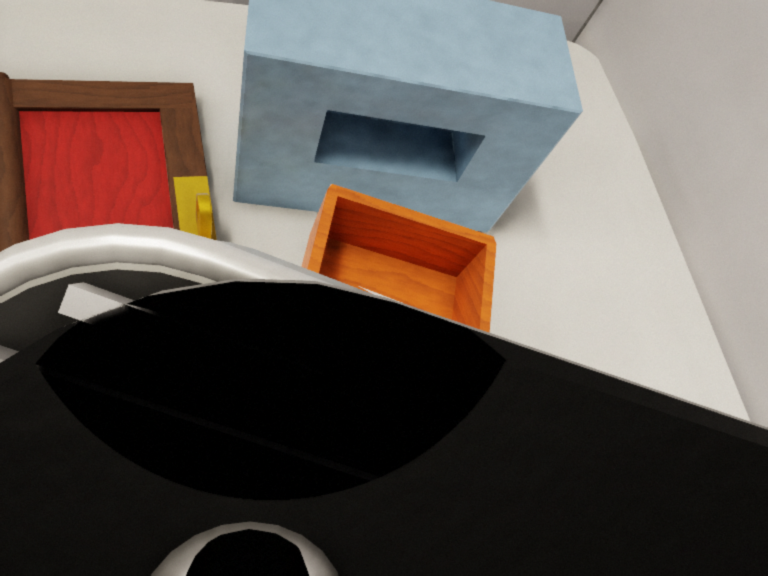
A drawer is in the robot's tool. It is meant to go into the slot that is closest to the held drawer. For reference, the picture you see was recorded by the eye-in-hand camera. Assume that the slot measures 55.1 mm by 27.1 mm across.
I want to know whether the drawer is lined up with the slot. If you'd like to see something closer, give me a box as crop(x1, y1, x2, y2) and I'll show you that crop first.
crop(250, 0, 630, 380)
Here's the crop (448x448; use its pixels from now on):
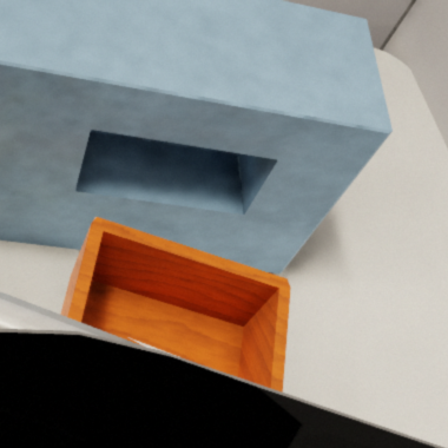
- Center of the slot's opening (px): (174, 175)
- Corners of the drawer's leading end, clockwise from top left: (95, 214), (289, 277), (250, 320), (74, 266)
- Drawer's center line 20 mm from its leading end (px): (168, 336)
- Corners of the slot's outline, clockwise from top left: (90, 129), (278, 159), (244, 214), (75, 191)
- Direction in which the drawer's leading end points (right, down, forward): [0.15, -0.86, 0.48]
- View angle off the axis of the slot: 51°
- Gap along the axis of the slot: 37.3 mm
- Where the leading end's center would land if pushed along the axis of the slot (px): (173, 162)
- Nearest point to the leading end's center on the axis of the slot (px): (179, 283)
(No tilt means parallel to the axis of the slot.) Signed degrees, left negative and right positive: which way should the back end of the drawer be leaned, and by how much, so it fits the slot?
+10°
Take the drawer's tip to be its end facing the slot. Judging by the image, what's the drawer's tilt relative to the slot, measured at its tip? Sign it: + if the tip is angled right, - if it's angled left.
10°
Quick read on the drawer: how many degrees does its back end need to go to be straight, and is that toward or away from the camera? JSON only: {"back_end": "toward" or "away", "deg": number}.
{"back_end": "away", "deg": 3}
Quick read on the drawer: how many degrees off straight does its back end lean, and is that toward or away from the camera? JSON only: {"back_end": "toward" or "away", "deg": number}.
{"back_end": "toward", "deg": 3}
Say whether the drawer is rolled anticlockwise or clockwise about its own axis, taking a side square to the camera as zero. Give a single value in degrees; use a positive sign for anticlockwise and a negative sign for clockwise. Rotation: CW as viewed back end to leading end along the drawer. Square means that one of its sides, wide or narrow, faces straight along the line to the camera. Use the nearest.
-14
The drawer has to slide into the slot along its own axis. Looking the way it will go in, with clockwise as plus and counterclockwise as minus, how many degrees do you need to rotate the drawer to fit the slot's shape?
-3°
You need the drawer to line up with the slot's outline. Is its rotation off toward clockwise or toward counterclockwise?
It's off toward clockwise.
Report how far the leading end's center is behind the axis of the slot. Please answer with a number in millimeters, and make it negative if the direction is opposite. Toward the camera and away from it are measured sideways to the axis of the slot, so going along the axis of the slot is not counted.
-6.1
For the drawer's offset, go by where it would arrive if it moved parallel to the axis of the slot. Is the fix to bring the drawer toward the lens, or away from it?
Away from the lens, 6.1 mm.
